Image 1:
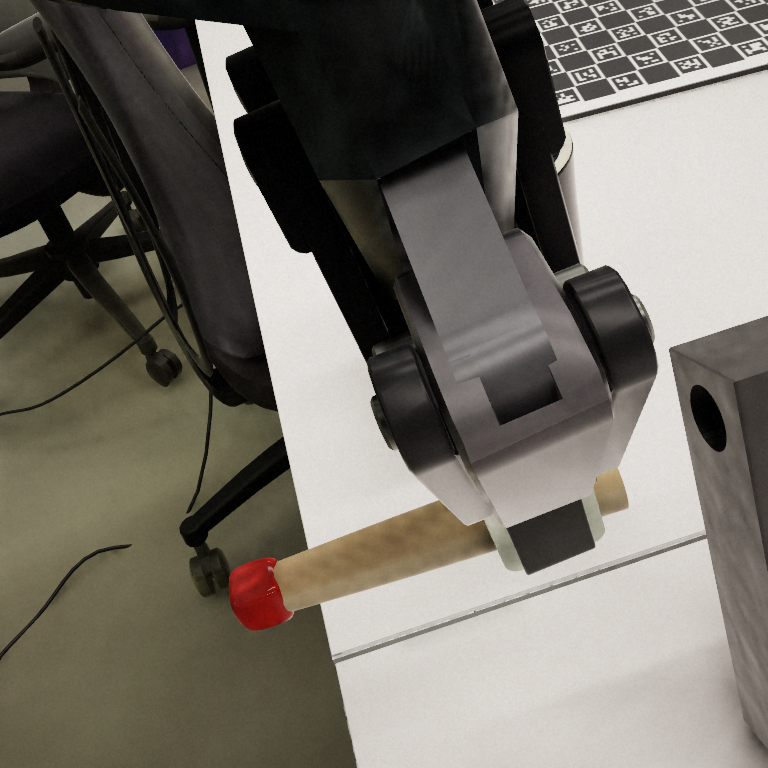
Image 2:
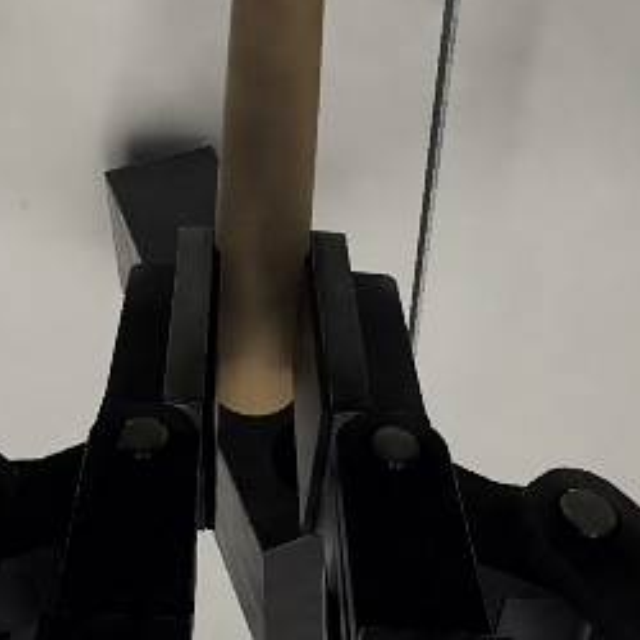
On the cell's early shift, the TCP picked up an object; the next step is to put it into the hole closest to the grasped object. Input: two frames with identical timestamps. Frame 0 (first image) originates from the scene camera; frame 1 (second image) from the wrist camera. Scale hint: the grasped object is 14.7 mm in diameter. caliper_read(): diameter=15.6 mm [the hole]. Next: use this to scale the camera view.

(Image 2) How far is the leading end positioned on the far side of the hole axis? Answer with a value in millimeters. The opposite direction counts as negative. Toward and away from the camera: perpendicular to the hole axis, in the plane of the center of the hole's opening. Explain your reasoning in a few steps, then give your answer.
Image 2: leading end at (253, 378), hole at (314, 455)
Image 1: leading end at (614, 474), hole at (707, 418)
Let g be the gap along the axis, d the offset away from image 2's camera, and s the offset to the right in image 2
s ≈ -10.4 mm
In image 2 it looks 10.7 mm out along the axis: 0.56 g + 0.83 d + 0.04 s = 10.7
In image 1 it looks 21.1 mm out along the axis: 0.93 g + 0.27 d + 0.23 s = 21.1
Solving: g = 26.6 mm, d = -4.5 mm
Answer: -4.5
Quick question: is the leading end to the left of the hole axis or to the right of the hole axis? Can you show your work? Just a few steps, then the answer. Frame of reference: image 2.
Leading end at (253, 378), hole at (314, 455)
Gap along the axis ≈ 26.6 mm
Pushed straight in, it lands at (255, 476)
Its miss has a component of 58.6 px to the left
Scale that way ≈ 5.62 px/mm
Offset = 58.6 / 5.62 = 10.4 mm
Answer: left
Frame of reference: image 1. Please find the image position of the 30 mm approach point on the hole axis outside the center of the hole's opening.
(580, 460)
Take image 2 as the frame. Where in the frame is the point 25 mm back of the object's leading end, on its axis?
(261, 256)
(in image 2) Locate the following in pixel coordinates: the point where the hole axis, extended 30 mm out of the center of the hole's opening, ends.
(318, 343)
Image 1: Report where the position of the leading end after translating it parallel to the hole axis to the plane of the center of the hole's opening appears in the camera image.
(734, 435)
